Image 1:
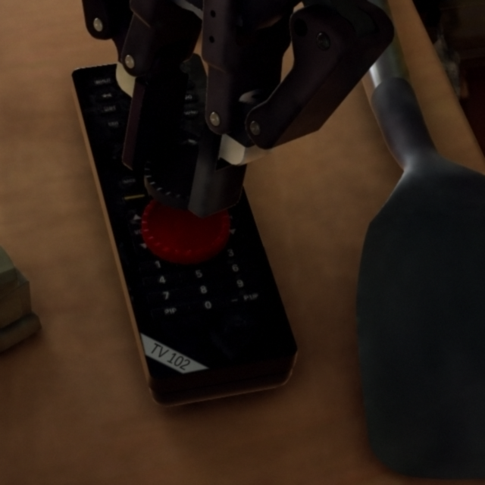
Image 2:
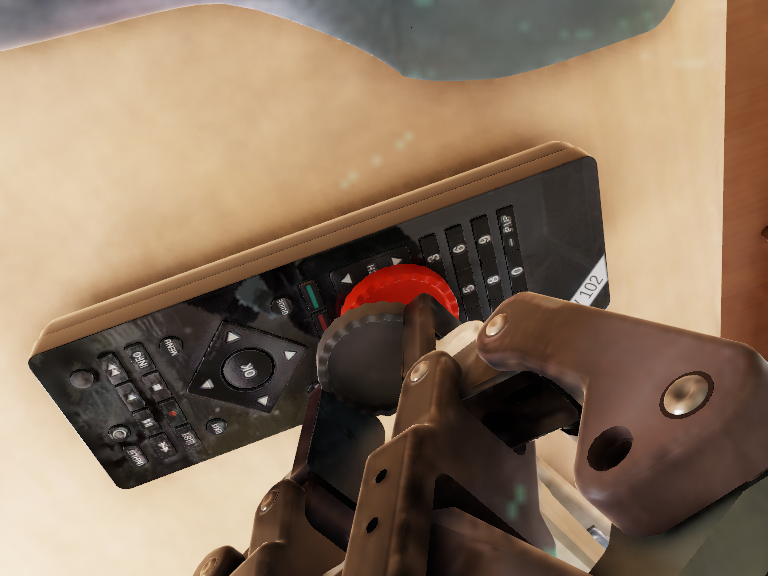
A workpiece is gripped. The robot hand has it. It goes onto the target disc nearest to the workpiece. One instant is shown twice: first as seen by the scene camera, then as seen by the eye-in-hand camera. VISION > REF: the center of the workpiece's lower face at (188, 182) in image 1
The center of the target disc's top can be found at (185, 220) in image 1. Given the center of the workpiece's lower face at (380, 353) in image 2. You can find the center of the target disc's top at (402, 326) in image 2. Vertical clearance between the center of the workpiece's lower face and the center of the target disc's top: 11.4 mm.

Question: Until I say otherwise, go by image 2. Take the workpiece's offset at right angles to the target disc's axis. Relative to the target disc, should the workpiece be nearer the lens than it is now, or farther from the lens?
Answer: Farther
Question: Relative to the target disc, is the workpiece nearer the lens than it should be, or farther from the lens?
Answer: Nearer
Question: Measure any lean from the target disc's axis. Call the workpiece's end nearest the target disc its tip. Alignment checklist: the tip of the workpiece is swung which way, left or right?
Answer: right
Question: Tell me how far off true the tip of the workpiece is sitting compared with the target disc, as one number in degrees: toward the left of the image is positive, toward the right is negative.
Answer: -7°
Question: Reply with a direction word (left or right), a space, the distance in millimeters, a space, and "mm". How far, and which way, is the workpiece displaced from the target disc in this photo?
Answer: left 8.5 mm
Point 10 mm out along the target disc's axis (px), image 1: (186, 202)
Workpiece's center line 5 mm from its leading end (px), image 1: (189, 171)
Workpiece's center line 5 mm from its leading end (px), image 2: (382, 365)
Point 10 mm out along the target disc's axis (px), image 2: (412, 346)
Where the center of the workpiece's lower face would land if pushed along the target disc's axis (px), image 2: (370, 329)
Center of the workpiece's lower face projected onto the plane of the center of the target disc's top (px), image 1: (188, 202)
